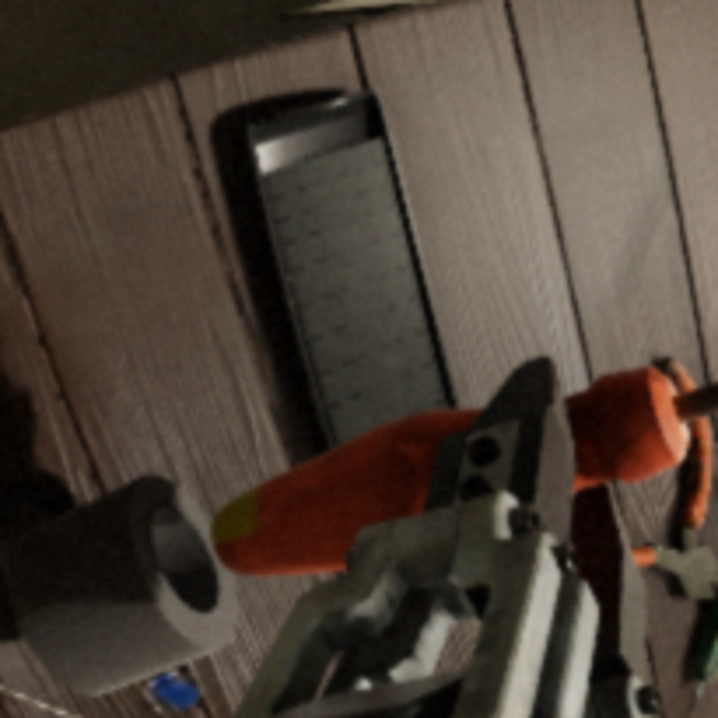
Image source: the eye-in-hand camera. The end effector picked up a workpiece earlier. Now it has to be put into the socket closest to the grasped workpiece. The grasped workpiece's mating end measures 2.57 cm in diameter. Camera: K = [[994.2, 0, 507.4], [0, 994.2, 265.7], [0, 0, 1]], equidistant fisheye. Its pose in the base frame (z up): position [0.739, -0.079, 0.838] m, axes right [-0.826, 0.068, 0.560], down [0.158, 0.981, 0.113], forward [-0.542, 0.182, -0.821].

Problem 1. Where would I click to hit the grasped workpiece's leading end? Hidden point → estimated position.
[224, 542]
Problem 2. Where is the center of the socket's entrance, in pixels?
[186, 560]
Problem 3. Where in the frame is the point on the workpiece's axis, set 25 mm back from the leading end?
[311, 519]
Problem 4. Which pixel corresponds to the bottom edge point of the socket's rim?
[211, 611]
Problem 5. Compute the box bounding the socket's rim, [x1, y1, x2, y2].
[152, 507, 219, 613]
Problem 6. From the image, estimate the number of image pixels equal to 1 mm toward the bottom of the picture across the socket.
4.2
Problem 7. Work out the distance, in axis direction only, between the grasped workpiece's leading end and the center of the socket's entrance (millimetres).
12.1
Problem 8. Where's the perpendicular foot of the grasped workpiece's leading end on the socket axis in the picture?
[227, 541]
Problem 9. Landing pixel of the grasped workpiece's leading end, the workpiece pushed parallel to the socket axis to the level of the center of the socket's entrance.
[183, 560]
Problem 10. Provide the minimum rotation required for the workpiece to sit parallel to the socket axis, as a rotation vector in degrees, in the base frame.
[6, -13, 0]
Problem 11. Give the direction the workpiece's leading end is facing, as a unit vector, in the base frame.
[0.65, 0.32, -0.69]
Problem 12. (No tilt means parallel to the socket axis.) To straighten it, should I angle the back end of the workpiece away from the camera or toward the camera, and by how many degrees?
Away from the camera, 12 degrees
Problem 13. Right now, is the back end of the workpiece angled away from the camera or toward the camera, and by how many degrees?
Toward the camera, 12 degrees
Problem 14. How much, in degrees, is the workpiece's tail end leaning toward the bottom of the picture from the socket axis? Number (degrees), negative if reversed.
+7
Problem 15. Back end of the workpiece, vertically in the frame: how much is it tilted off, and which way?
7°, down
